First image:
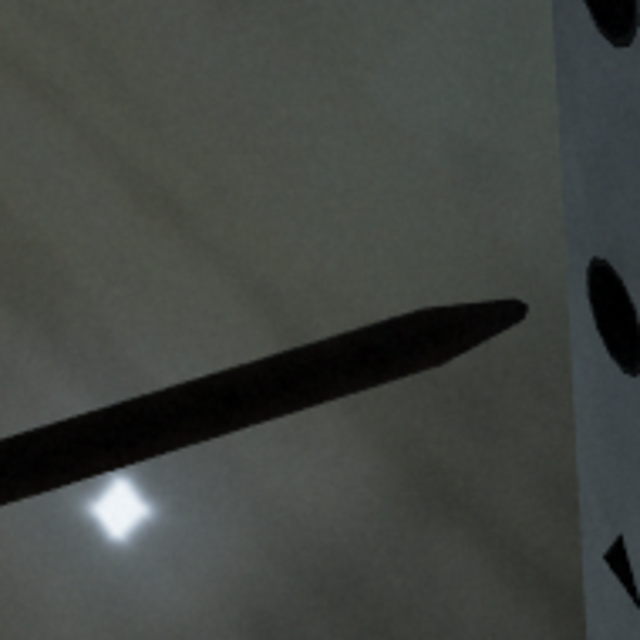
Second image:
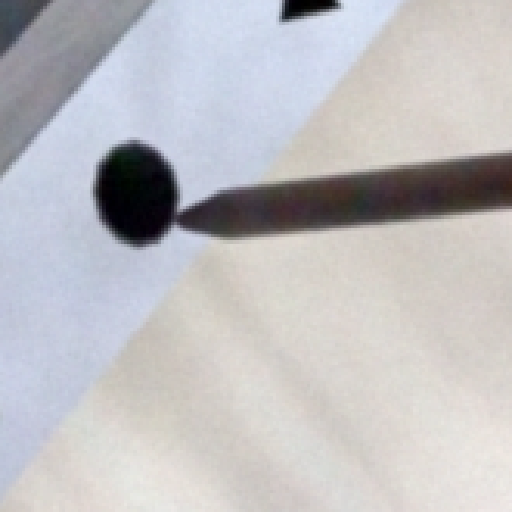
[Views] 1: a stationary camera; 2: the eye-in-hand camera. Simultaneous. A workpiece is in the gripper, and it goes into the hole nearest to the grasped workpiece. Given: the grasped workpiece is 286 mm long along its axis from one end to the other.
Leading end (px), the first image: [529, 306]
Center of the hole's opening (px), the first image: [614, 317]
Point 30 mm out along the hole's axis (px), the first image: [283, 441]
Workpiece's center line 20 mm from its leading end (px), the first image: [306, 376]
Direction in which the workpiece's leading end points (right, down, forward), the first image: [0.92, -0.32, 0.22]
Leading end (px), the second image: [179, 221]
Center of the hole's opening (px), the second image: [136, 194]
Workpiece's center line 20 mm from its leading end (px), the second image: [297, 206]
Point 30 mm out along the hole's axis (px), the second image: [327, 156]
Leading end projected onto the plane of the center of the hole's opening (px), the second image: [140, 228]
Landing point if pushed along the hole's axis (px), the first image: [599, 280]

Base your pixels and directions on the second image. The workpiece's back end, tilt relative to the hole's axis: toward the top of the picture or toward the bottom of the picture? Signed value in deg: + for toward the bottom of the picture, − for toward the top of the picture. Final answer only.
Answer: +1.7

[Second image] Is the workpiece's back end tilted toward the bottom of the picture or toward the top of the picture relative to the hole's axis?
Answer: Down

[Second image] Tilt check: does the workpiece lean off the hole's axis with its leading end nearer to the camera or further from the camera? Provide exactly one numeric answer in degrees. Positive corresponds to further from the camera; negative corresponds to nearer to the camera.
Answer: +3.7

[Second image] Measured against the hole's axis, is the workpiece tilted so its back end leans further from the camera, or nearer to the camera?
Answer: Nearer

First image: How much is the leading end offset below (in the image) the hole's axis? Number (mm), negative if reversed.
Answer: -3.3

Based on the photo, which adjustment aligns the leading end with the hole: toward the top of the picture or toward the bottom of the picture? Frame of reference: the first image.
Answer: Down

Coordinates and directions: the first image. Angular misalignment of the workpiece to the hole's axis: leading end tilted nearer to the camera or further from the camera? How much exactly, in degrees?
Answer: 3.2° further

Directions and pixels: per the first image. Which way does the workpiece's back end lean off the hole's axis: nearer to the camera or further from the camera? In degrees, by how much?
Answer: 3.2° nearer
